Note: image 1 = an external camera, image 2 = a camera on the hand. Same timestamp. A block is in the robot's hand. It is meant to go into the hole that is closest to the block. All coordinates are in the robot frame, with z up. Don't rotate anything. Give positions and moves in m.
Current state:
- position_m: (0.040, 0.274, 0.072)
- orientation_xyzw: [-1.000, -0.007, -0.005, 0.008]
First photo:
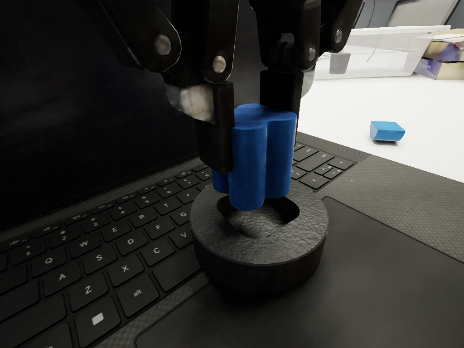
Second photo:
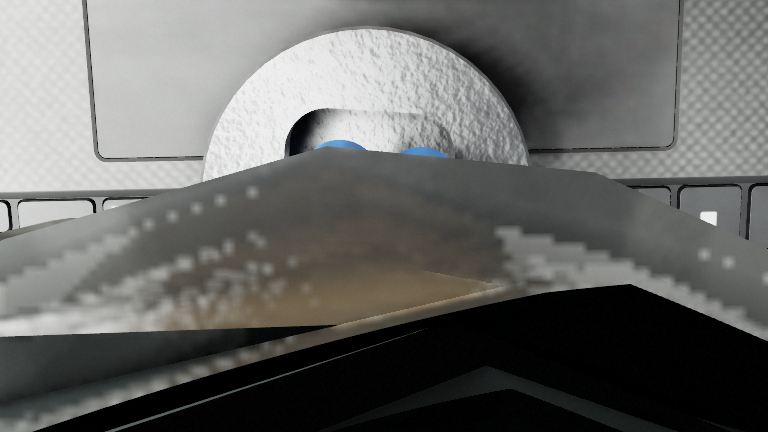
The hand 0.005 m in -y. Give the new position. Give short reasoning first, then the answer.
Now at (0.040, 0.274, 0.072)
Move by (0.000, -0.005, 0.000)
x: 0.040 + 0.000 = 0.040
y: 0.274 - 0.005 = 0.269
z: 0.072 + 0.000 = 0.072
=> (0.040, 0.269, 0.072)
